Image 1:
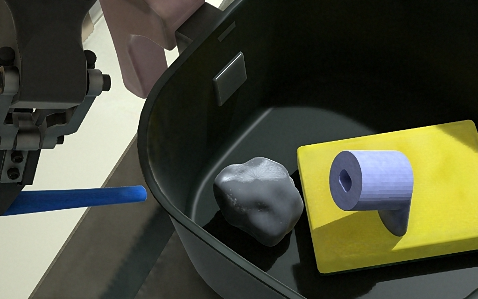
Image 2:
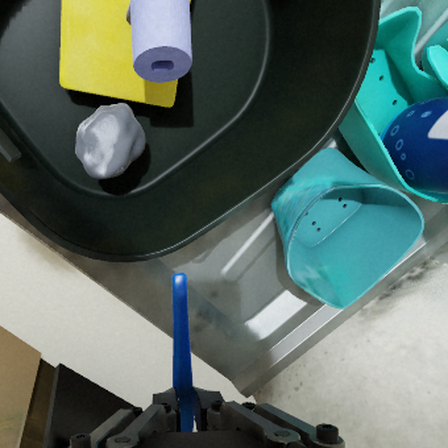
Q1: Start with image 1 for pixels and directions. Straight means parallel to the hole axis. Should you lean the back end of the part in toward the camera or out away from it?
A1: toward
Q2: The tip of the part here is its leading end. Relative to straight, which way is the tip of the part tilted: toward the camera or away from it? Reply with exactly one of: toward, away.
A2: toward
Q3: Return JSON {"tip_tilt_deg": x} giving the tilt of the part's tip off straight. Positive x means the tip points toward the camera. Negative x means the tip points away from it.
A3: {"tip_tilt_deg": 4}
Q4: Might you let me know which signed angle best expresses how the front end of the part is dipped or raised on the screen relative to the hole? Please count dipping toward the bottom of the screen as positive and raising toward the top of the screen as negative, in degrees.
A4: -3°
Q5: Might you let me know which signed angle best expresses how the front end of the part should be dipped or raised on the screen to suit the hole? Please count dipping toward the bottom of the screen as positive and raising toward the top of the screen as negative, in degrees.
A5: +3°
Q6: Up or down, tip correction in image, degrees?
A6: Down 3°
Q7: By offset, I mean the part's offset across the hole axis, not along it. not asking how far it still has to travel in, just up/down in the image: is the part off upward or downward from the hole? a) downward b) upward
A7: a
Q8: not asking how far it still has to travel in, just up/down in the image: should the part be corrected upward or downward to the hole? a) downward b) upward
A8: b
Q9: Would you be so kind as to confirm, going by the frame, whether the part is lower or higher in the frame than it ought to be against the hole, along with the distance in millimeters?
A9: Lower, 5.5 mm
